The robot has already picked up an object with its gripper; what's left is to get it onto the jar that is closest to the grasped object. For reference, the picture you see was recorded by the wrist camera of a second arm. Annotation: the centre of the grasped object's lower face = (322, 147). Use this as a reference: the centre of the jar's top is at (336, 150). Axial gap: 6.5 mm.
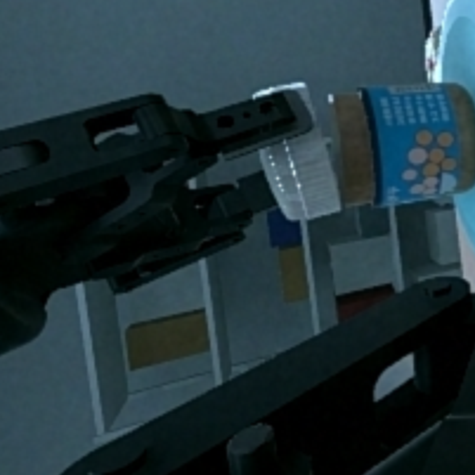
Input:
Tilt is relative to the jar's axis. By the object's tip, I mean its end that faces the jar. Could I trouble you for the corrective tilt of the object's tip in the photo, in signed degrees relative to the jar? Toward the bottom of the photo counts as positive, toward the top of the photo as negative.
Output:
+8°
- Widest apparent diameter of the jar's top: 114 px
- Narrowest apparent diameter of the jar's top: 9 px
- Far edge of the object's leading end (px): (320, 147)
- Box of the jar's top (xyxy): [329, 93, 345, 207]
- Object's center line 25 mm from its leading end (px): (267, 159)
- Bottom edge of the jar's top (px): (343, 207)
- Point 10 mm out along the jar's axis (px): (315, 153)
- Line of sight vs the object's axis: 88°
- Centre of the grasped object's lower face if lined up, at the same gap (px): (323, 152)
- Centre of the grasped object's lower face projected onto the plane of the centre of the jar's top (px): (336, 145)
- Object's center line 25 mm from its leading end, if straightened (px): (266, 153)
